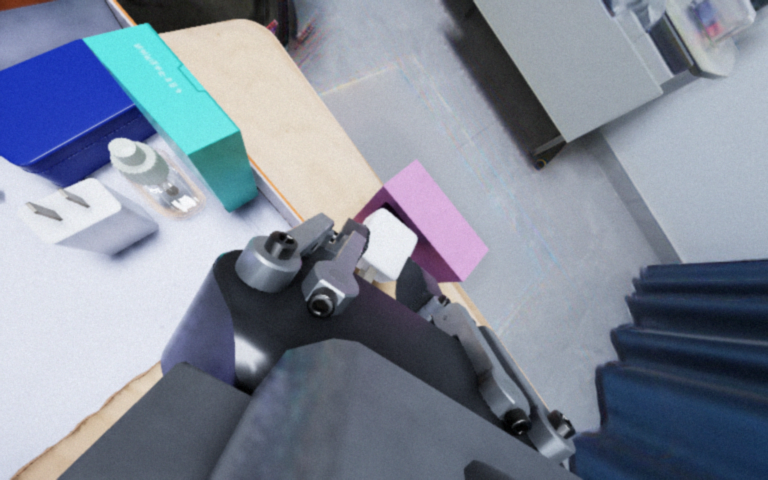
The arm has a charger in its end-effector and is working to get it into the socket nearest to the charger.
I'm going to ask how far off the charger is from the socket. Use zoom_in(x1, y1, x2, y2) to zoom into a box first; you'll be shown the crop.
zoom_in(330, 160, 470, 300)
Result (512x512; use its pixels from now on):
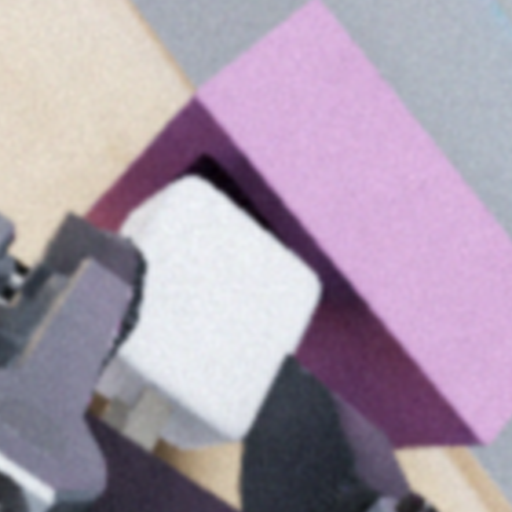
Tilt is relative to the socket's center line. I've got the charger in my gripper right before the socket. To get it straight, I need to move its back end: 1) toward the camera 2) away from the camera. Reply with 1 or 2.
2
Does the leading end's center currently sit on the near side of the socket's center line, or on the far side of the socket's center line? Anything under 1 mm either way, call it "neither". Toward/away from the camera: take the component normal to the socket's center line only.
Near side
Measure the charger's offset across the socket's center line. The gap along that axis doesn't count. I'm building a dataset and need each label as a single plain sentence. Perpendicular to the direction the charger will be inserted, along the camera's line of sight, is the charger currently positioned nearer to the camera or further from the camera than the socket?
It is positioned nearer to the camera.
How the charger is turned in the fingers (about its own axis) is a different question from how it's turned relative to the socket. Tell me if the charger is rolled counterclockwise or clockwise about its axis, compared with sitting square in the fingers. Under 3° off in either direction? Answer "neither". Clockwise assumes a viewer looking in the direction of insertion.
Clockwise
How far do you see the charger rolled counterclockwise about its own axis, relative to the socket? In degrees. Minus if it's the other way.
-5
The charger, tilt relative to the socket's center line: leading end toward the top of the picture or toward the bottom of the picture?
Up
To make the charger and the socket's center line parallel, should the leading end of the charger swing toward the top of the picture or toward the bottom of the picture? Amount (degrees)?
Down, 16°
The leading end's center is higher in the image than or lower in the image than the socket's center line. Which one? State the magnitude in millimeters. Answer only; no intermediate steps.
Higher, 1.7 mm
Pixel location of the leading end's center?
(232, 238)
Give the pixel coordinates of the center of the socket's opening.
(242, 240)
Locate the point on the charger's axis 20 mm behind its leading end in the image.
(187, 320)
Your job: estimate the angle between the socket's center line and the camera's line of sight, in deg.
62°
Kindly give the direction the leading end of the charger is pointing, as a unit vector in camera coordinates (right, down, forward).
[0.43, -0.77, 0.47]
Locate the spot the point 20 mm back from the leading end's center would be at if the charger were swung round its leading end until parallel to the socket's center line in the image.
(161, 303)
